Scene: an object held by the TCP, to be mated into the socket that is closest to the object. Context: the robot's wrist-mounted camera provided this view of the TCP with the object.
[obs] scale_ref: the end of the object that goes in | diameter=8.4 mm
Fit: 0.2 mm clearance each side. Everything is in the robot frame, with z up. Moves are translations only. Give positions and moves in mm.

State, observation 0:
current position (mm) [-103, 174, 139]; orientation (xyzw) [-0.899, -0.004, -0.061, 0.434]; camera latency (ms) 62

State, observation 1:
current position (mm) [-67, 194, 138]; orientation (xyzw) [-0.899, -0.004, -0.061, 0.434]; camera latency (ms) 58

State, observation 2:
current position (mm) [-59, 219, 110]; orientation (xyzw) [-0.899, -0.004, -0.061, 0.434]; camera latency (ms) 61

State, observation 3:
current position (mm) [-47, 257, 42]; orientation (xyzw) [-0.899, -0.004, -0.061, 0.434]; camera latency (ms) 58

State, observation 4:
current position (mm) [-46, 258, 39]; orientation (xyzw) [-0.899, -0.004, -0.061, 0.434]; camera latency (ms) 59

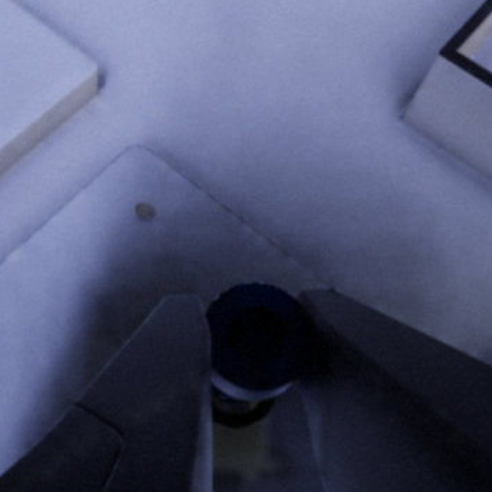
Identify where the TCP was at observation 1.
[-67, 194, 138]

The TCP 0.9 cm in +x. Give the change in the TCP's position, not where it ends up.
[9, 0, 0]

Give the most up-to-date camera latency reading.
59 ms
